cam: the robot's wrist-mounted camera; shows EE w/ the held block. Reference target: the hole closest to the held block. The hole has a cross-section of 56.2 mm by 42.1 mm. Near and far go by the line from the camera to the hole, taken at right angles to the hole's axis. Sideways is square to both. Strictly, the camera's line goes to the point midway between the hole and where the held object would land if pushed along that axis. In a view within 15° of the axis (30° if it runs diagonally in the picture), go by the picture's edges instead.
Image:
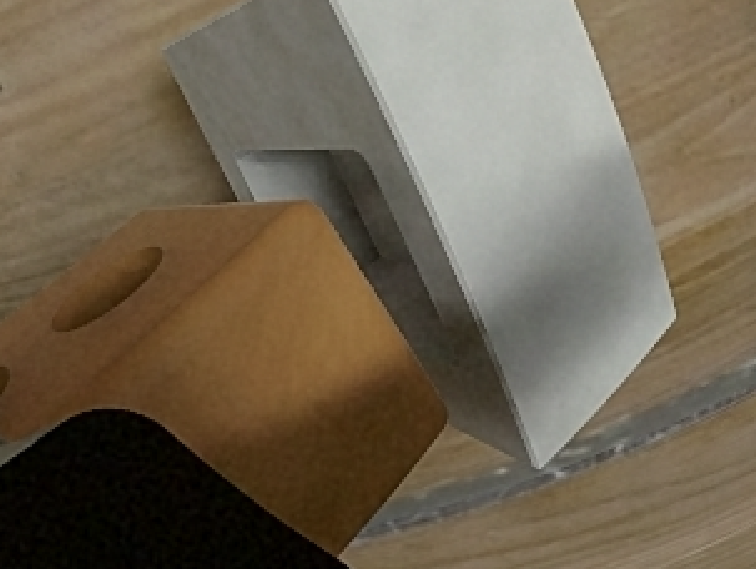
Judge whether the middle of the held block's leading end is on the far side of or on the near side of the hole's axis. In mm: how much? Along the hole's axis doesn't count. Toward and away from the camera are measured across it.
Near side, 14.4 mm
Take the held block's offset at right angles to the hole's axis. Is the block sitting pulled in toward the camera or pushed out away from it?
Pulled in toward the camera, 14.4 mm.
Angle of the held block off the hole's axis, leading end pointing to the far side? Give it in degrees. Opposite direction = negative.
+7
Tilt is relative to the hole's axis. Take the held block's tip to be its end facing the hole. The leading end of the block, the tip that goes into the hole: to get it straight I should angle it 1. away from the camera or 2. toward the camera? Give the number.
2
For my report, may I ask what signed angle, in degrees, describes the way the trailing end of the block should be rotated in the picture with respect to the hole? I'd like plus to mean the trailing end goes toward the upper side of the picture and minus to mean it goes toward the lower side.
+10°
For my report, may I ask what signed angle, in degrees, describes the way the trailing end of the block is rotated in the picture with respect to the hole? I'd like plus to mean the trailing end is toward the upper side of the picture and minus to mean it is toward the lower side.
-10°
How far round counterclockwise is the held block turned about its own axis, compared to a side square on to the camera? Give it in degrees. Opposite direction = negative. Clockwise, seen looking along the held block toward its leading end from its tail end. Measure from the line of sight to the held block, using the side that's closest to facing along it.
-27
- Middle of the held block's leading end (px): [284, 296]
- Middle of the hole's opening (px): [331, 246]
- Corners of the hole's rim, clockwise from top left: [229, 150], [361, 148], [462, 370], [311, 306]
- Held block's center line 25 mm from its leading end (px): [173, 403]
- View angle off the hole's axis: 70°
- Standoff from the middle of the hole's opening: 16.8 mm
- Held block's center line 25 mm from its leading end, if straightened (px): [153, 380]
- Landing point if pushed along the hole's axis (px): [363, 242]
